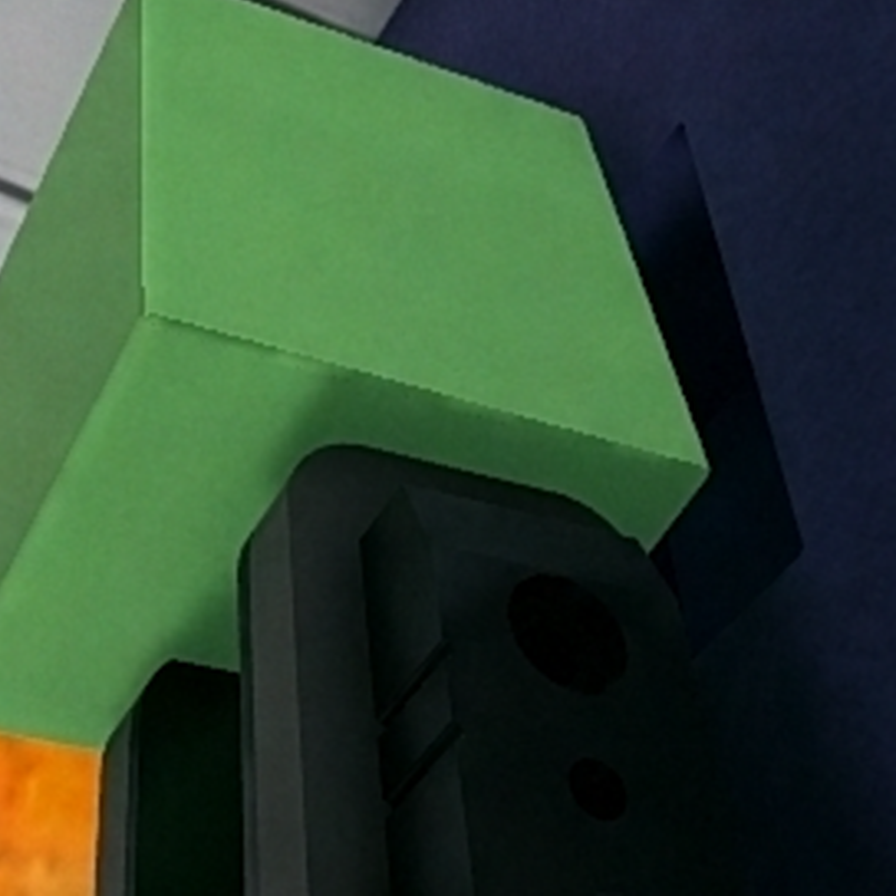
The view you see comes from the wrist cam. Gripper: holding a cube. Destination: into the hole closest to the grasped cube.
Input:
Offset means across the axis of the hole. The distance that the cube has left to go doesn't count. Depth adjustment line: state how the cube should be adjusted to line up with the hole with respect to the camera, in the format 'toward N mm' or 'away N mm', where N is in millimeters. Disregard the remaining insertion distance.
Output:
toward 0.7 mm

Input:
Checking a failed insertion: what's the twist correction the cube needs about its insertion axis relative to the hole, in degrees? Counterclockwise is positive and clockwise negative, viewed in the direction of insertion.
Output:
-6°

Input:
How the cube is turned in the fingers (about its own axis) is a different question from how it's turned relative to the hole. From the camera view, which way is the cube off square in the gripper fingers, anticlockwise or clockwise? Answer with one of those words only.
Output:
anticlockwise

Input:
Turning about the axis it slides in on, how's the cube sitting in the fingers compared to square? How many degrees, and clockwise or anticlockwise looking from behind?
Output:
7 degrees anticlockwise

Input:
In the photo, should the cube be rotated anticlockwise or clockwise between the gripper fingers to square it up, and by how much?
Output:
It should be rotated 7° clockwise between the fingers.
